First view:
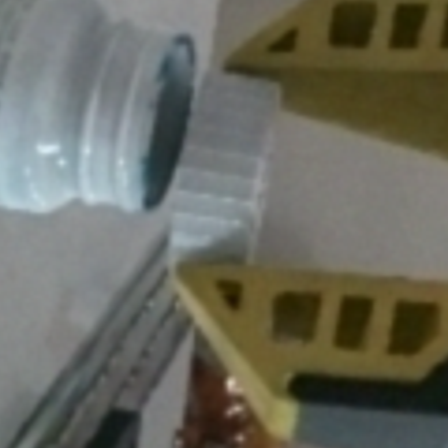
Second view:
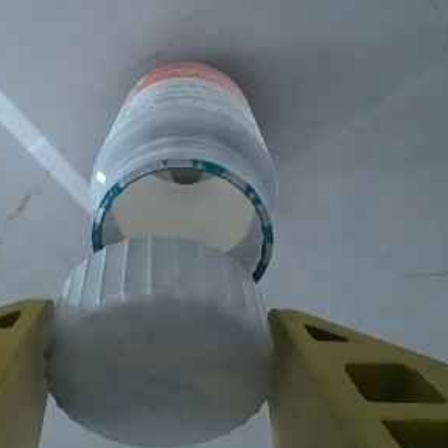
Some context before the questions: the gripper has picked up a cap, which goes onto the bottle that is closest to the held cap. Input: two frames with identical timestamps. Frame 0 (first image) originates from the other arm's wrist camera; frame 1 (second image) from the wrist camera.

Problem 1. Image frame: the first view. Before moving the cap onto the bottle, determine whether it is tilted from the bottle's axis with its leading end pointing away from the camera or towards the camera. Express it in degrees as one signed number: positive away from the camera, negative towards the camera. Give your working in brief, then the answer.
If it were straight, the cap would be seen about 79° from end-on
It's seen about 85° from end-on
Its tail end leans 85 - 79 = 6° away from the camera, so its leading end points towards the camera
Answer: -6

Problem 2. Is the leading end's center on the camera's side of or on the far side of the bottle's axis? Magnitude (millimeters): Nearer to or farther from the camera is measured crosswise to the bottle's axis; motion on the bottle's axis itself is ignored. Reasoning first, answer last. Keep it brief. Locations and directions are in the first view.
The first view: leading end at x=188, y=171, bottle at x=171, y=122
The second view: leading end at x=160, y=318, bottle at x=181, y=244
Let g be the gap along the axis, d the offset away from the first view's camera, and s the offset downward in the first view
s ≈ 8.8 mm
In the first view it looks 5.2 mm out along the axis: 0.98 g + 0.2 d = 5.2
In the second view it looks 15.2 mm out along the axis: 0.52 g + 0.81 d + 0.27 s = 15.2
Solving: g = 2.4 mm, d = 14.3 mm
Answer: 14.3 mm to the far side
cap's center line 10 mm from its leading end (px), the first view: x=238, y=179
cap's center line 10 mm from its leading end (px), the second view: x=160, y=357
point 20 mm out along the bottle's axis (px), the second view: x=179, y=311
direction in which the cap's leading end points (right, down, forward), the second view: [0.01, -0.49, 0.87]
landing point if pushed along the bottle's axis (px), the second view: x=160, y=310
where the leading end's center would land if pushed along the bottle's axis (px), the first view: x=176, y=168

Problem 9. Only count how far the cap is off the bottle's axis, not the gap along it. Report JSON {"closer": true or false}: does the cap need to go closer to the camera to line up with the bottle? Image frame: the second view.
{"closer": true}
